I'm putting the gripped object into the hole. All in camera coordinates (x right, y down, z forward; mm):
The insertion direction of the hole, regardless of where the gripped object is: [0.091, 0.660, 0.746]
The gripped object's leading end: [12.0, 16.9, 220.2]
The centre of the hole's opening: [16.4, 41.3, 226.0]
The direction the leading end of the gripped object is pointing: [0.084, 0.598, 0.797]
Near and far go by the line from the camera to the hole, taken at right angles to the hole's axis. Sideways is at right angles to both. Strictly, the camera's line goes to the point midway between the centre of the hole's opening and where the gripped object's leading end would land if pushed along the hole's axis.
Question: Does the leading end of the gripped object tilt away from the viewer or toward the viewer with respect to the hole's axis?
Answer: away
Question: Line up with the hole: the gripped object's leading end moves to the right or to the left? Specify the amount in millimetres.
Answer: right, 2.2 mm
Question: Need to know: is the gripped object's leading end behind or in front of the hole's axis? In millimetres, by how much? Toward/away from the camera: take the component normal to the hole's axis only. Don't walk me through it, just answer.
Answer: behind, 14.4 mm
